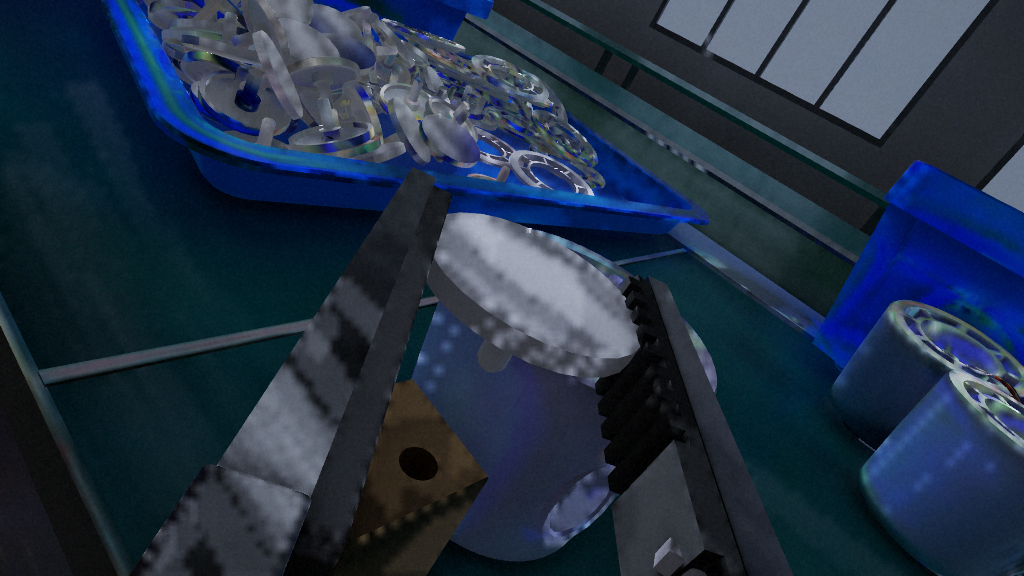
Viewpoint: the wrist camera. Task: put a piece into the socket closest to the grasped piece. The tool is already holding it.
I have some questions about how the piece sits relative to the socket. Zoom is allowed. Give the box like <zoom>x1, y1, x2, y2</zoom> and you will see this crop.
<zoom>310, 260, 590, 540</zoom>
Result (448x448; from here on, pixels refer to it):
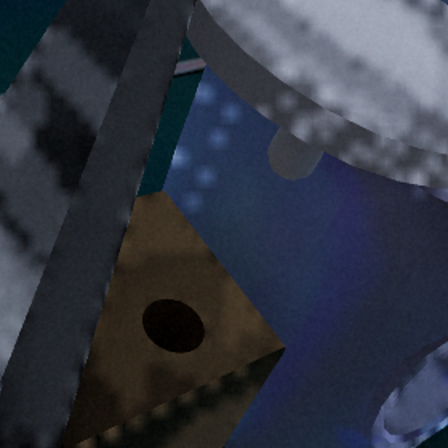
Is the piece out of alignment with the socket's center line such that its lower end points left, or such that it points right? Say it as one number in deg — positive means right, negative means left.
0
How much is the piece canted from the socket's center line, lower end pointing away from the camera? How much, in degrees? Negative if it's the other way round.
-2
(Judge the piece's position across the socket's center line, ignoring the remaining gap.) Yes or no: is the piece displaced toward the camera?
No
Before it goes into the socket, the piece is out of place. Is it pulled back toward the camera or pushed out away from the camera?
Pushed out
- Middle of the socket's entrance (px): (173, 325)
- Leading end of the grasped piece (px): (285, 168)
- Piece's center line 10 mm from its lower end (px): (333, 83)
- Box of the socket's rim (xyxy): [142, 298, 204, 353]
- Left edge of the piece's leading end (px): (263, 155)
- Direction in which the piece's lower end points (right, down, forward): [-0.44, 0.80, 0.42]
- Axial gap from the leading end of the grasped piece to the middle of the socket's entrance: 21 mm
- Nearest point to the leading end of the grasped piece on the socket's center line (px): (256, 173)
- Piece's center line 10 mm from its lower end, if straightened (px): (332, 84)
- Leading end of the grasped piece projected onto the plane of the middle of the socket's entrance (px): (202, 315)
